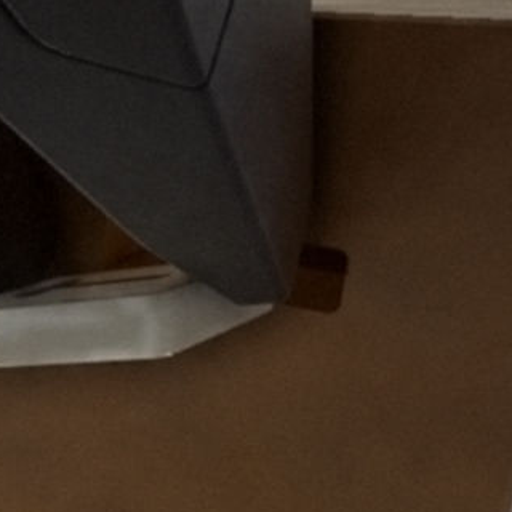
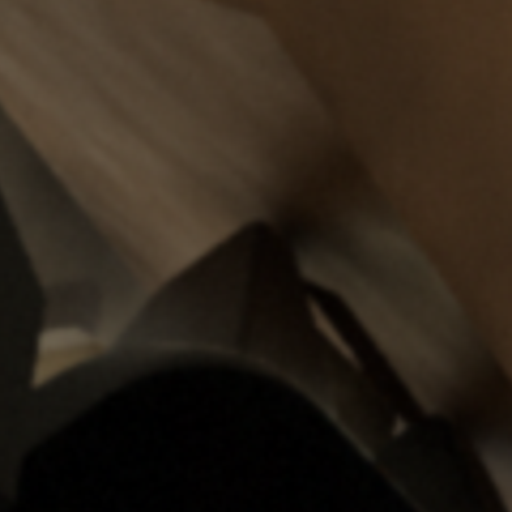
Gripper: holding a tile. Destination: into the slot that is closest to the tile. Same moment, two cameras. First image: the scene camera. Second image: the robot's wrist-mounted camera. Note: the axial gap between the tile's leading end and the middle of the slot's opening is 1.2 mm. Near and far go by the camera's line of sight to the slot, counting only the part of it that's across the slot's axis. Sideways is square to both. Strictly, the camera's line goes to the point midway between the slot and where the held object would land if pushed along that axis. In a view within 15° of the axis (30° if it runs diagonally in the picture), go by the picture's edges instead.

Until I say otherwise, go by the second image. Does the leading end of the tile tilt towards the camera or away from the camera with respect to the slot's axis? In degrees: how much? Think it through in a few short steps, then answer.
If it were straight, the tile would be seen about 76° from end-on
It's seen about 72° from end-on
Its rear end leans 76 - 72 = 4° towards the camera, so its leading end points away from the camera
Answer: 4 degrees away

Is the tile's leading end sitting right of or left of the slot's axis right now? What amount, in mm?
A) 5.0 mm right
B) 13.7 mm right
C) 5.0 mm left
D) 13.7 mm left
C

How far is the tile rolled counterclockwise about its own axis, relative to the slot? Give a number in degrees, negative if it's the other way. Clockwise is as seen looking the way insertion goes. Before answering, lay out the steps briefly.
Across its leading end, its midline runs from (235, 249) to (390, 414)
Matched to the slot, that would run from (258, 254) to (367, 407)
So it's rolled about 17° counterclockwise
Answer: 17

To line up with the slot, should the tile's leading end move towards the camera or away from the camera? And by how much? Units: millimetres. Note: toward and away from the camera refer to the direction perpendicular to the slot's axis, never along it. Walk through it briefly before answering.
The second image: leading end at (314, 333), slot at (373, 362)
The first image: leading end at (160, 292), slot at (216, 259)
Let g be the gap along the axis, d the offset away from the second image's camera, and s the offset to the right in the second image
s ≈ -5.0 mm
In the second image it looks 1.1 mm out along the axis: 0.97 g + 0.25 d = 1.1
In the first image it looks 0.3 mm across the axis (down is positive): 0.99 d - 0.16 s = 0.3
Solving: g = 1.3 mm, d = -0.5 mm
Answer: 0.5 mm away

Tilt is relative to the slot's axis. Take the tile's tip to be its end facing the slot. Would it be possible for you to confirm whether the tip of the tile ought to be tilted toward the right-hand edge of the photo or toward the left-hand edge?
It ought to be tilted toward the right-hand edge.

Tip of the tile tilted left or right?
Left
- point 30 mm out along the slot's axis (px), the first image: (22, 360)
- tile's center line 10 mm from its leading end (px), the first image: (102, 312)
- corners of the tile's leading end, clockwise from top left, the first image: (55, 277), (272, 252), (280, 309), (62, 326)
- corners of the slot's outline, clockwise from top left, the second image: (293, 273), (340, 294), (451, 448), (405, 425)
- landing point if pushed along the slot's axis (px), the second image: (323, 319)
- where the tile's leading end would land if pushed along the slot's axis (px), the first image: (166, 288)

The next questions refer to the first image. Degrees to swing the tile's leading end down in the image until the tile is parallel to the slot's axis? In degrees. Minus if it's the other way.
-4

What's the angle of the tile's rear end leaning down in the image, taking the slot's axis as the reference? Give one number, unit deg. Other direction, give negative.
-4
